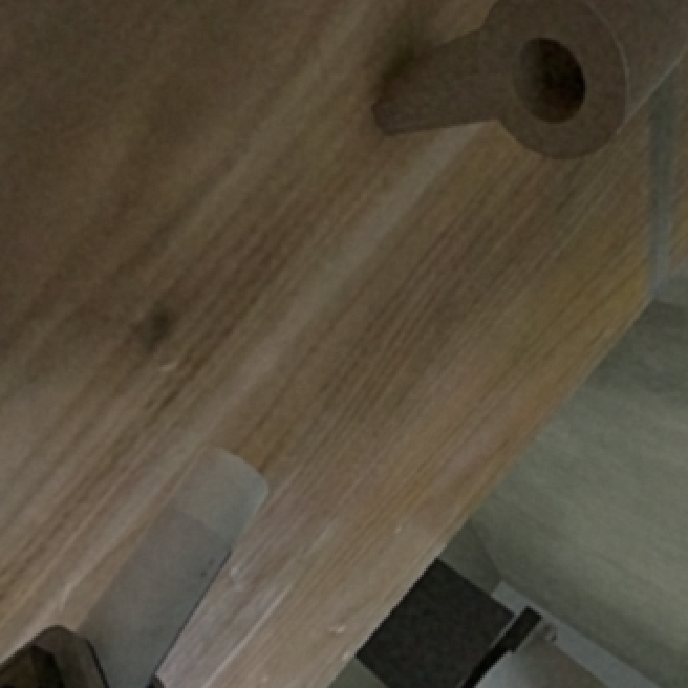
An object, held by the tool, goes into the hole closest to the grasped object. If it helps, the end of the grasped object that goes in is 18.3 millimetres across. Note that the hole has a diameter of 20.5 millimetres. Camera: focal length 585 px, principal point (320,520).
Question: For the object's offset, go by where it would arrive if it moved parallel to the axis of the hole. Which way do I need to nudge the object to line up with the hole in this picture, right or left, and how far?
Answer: Left, 3.9 mm
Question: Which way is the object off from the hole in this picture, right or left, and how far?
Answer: Right, 3.9 mm
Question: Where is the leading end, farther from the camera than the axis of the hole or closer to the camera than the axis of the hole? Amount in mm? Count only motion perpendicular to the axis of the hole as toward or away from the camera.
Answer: Closer, 2.3 mm
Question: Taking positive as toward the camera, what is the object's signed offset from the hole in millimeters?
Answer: +2.3 mm
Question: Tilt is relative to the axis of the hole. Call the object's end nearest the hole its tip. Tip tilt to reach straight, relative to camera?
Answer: 18° toward the camera.
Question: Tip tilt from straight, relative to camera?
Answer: 18° away from the camera.
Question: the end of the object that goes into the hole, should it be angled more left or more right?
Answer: right
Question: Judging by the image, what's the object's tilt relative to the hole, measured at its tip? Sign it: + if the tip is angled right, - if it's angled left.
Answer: -6°
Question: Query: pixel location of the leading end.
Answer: (235,470)
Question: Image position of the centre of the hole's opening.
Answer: (547,82)
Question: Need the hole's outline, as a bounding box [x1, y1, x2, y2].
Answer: [511, 37, 585, 123]
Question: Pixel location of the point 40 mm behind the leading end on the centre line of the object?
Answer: (136,621)
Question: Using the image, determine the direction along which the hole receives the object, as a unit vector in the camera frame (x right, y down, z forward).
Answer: [0.65, -0.76, 0.04]
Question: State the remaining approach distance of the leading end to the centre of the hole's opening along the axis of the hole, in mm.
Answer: 120.6 mm
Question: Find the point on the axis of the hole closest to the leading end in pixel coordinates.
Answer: (222,459)
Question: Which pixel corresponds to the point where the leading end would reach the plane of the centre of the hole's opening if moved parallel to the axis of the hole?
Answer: (563,89)
